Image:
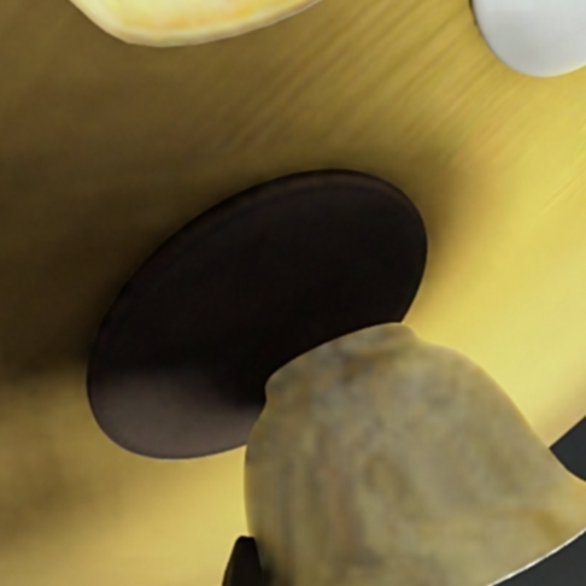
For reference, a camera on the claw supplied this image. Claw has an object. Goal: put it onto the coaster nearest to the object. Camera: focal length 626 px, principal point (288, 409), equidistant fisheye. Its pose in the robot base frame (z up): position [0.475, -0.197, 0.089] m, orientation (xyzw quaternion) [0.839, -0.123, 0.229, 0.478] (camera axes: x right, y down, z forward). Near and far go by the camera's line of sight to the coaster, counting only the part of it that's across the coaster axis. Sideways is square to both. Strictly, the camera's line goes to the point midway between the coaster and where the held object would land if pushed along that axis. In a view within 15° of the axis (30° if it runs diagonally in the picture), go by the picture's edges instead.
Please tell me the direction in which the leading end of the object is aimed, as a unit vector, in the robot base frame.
[0.12, 0.32, -0.94]

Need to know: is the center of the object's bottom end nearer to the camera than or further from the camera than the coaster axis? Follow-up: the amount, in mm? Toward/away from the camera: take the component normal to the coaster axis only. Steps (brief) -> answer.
Leading end at (339, 358), coaster at (274, 340)
Gap along the axis ≈ 19.7 mm
Pushed straight on, it lands at (295, 301)
Its miss has a component of 19.5 px nearer to the camera
Scale that way ≈ 2.15 px/mm
Offset = 19.5 / 2.15 = 9.1 mm
Answer: 9.1 mm nearer

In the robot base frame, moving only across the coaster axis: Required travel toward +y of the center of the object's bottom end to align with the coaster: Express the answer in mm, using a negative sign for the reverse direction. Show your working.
Move to the right ≈ -10.1 mm, along [0.93, 0.38, 0.00]
Move further from the camera ≈ 9.1 mm, along [0.38, -0.93, 0.00]
y: -10.1 × 0.38 + 9.1 × -0.93 = -12.3 mm
Answer: -12.3

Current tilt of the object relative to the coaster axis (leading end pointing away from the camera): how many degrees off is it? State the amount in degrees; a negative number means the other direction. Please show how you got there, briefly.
If it were straight, the object would be seen about 63° from end-on
It's seen about 78° from end-on
Its rear end leans 78 - 63 = 15° further from the camera, so its leading end points nearer to the camera
Answer: -15

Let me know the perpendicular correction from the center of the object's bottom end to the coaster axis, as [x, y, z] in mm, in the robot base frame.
[-5.9, -12.2, 0.0]

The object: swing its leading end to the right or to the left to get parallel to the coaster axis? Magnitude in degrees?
14° left

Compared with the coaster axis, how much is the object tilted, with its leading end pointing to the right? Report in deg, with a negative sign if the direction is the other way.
+14

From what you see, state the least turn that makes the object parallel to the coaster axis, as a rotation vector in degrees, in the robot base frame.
[-19, 7, 0]

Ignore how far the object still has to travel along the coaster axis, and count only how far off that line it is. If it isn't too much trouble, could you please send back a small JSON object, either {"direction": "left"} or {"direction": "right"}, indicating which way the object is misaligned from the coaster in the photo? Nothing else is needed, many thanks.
{"direction": "right"}

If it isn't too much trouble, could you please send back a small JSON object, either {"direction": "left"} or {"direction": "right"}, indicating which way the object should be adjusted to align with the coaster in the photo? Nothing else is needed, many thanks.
{"direction": "left"}

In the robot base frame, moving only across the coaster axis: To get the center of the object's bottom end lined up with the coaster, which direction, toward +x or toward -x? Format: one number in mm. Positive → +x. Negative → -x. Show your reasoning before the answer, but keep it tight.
Move to the right ≈ -10.1 mm, along [0.93, 0.38, 0.00]
Move further from the camera ≈ 9.1 mm, along [0.38, -0.93, 0.00]
x: -10.1 × 0.93 + 9.1 × 0.38 = -5.9 mm
Answer: -5.9

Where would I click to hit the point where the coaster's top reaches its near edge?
(187, 235)

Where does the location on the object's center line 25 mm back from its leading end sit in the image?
(380, 459)

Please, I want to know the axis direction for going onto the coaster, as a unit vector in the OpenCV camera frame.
[-0.50, -0.75, 0.44]

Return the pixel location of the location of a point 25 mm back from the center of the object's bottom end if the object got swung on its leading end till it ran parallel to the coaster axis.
(401, 441)

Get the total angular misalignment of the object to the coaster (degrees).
20
